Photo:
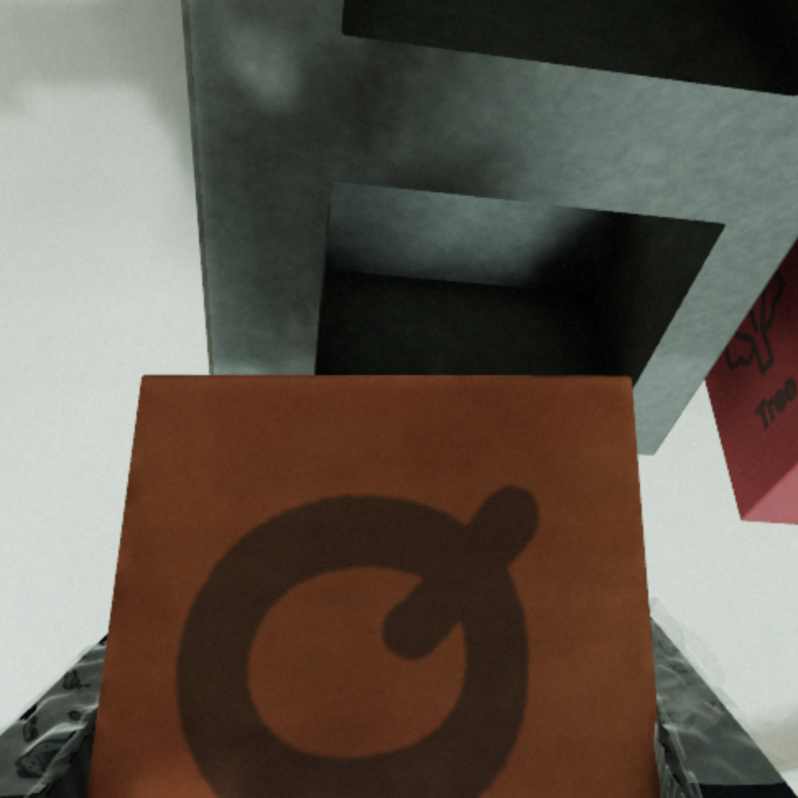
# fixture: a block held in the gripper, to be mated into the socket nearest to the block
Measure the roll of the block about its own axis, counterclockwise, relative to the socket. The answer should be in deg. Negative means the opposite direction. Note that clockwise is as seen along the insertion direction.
9
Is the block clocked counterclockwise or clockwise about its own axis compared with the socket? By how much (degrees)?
counterclockwise, 9°
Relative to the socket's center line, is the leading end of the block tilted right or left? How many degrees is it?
right, 1°
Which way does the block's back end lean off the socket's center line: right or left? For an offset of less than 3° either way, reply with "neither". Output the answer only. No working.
neither
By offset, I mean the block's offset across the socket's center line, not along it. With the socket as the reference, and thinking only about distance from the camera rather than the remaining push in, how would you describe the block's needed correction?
Further from the camera
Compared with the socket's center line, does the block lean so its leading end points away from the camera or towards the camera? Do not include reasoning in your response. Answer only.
towards
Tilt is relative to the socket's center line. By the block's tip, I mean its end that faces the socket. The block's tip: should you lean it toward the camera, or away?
away
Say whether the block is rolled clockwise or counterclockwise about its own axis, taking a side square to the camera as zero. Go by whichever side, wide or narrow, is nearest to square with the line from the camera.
counterclockwise
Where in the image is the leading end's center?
(400, 422)
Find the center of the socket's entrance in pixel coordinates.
(496, 324)
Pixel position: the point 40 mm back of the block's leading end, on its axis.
(393, 778)
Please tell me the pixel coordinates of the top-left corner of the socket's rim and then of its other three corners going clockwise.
(329, 180), (726, 223), (613, 424), (311, 405)
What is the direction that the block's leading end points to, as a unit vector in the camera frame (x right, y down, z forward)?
[-0.02, -0.93, 0.37]
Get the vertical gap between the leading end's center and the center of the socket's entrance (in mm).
20 mm
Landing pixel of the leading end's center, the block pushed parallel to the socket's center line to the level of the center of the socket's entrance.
(403, 302)
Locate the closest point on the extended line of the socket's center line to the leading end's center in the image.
(504, 441)
